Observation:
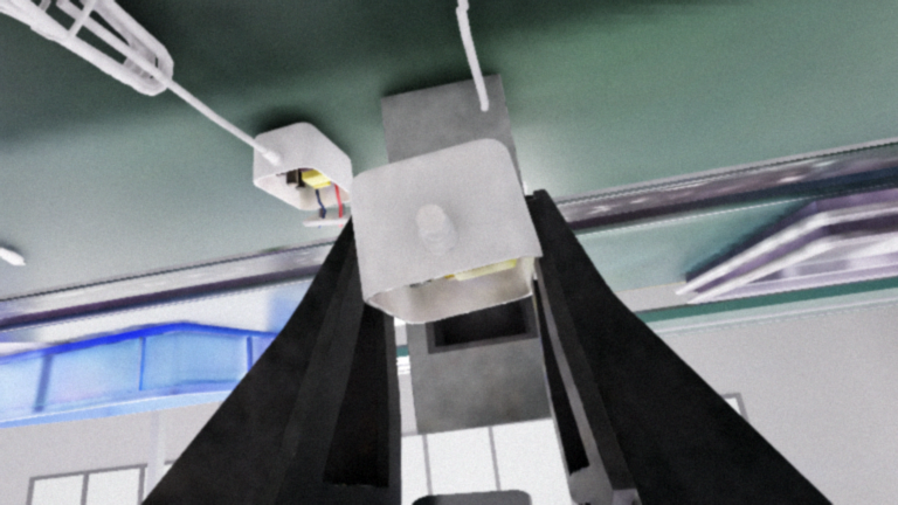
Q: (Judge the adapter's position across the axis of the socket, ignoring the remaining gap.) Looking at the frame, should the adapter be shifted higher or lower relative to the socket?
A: Lower
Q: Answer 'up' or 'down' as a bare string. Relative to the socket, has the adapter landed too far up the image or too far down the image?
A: up
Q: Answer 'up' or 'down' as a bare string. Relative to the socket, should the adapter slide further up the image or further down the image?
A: down
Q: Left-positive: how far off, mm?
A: 0.9 mm
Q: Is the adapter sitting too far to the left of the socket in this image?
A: Yes
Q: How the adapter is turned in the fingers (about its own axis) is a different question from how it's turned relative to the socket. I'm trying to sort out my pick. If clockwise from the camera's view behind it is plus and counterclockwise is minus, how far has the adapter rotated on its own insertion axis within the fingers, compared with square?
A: -8°
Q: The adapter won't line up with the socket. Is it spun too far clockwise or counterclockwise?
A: It's spun 5° too far counterclockwise.
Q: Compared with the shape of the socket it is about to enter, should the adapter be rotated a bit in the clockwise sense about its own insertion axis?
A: Yes
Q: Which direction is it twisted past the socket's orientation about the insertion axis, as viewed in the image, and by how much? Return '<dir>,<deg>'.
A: counterclockwise,5
